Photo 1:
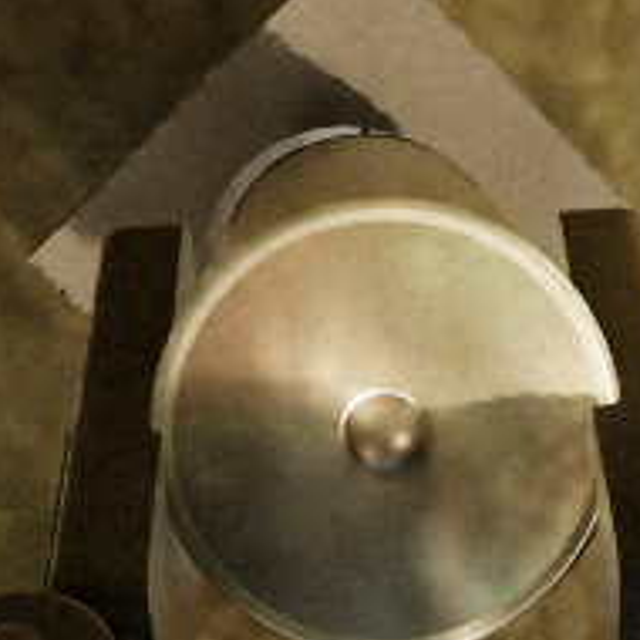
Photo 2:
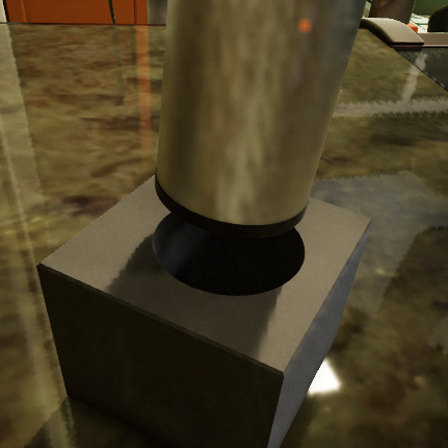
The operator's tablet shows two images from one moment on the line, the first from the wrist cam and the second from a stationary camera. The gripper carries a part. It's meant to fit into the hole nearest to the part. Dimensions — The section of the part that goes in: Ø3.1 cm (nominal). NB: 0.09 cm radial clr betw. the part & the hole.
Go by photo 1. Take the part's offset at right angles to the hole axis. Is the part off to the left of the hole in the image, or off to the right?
It's off to the right.

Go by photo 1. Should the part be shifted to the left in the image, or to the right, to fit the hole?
It should be shifted to the left.

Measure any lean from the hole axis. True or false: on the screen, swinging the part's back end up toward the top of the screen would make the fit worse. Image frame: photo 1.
False
